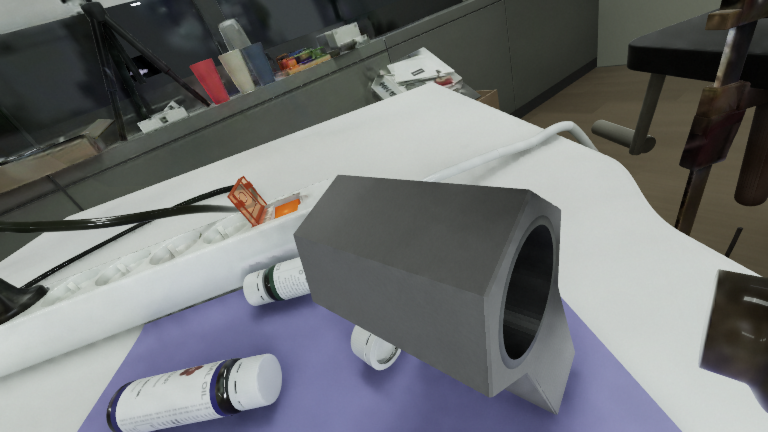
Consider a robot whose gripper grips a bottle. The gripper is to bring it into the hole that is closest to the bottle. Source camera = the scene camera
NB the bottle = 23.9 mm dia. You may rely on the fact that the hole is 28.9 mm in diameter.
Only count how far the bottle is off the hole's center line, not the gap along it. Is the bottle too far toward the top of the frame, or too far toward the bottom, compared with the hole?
Too far toward the top
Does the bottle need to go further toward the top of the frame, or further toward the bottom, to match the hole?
Further toward the bottom
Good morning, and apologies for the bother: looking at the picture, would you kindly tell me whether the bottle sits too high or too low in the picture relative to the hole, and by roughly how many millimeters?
Too high, by 4 mm
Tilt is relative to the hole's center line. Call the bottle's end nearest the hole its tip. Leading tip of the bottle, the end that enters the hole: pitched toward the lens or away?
Away
